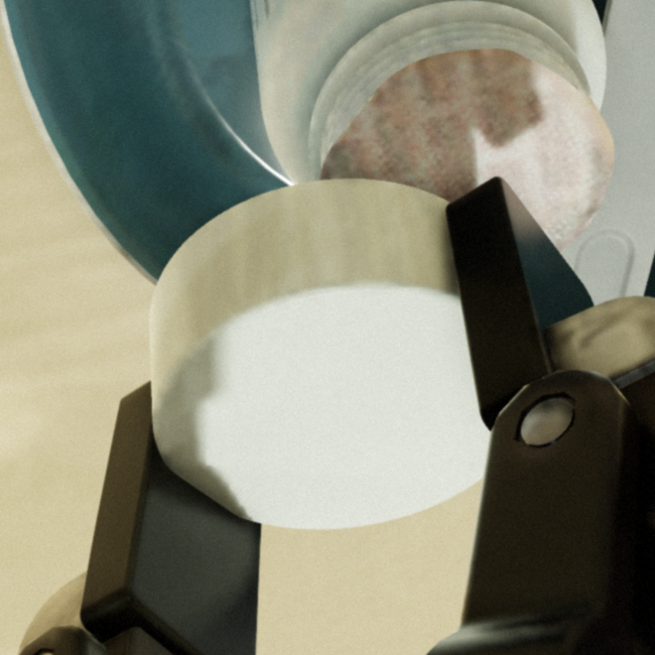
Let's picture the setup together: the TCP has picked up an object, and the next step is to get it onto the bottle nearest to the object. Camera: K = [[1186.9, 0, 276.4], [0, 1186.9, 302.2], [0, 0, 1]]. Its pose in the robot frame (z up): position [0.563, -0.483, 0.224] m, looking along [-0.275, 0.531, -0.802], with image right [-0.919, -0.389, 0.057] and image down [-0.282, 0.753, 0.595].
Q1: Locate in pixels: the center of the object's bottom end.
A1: (329, 316)
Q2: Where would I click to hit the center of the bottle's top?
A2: (467, 179)
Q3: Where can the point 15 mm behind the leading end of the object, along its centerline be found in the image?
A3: (344, 410)
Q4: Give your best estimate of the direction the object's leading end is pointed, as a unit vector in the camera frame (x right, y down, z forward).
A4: [-0.09, -0.71, 0.70]
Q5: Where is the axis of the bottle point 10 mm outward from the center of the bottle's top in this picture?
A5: (483, 221)
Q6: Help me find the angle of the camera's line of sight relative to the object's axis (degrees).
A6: 47 degrees
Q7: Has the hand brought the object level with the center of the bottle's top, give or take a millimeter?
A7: no
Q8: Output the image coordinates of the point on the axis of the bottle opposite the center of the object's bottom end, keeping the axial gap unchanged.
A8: (490, 241)
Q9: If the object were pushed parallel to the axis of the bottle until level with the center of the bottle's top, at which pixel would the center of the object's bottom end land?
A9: (319, 250)
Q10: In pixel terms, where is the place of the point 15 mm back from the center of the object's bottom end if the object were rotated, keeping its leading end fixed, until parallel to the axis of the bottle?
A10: (341, 396)
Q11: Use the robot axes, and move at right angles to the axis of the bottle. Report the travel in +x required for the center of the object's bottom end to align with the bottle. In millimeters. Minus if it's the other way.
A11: -13.4
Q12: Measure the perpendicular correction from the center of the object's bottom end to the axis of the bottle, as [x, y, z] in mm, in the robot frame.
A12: [-13.4, -16.8, 0.0]
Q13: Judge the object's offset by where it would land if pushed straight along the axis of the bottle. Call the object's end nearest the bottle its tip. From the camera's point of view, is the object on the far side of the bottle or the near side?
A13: The far side
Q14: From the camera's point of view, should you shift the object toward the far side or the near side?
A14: The near side
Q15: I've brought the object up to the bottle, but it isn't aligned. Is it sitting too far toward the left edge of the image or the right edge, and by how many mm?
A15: The left edge, 20.9 mm
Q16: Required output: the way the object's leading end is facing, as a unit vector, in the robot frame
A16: [0.09, -0.13, -0.99]
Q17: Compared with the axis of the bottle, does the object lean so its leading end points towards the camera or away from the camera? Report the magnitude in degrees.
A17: towards, 9 degrees
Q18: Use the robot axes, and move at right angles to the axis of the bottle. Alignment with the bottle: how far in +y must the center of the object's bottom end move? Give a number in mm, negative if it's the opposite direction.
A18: -16.8
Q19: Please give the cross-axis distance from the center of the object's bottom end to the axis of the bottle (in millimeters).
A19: 21.5 mm
